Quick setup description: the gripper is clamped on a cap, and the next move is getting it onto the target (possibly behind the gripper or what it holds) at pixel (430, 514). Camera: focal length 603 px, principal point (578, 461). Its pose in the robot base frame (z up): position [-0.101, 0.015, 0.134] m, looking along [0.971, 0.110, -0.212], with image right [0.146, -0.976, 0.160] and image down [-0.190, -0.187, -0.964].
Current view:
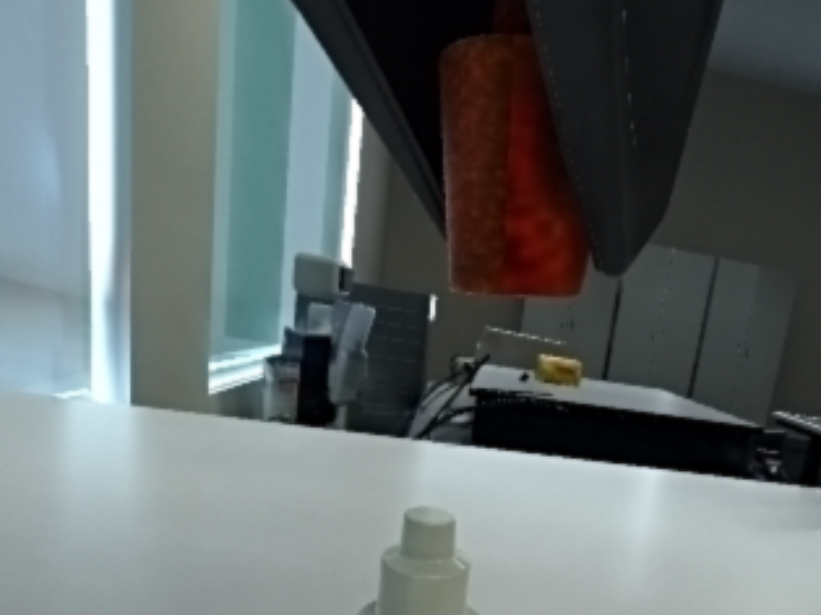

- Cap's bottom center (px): (517, 293)
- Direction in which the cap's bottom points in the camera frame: [-0.04, 0.95, 0.30]
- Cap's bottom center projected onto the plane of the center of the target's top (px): (483, 539)
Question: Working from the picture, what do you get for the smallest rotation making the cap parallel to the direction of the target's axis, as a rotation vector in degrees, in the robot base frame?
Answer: [6, 6, 0]
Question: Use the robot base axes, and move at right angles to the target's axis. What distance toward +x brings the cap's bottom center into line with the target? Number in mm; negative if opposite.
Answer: 5
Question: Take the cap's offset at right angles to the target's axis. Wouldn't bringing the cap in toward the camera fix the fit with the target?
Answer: No
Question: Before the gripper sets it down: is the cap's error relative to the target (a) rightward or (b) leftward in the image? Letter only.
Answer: a
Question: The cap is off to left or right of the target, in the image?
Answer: Right
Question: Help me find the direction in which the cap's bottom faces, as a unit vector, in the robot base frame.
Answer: [0.11, -0.10, -0.99]
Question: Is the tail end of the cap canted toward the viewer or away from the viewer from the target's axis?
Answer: Toward
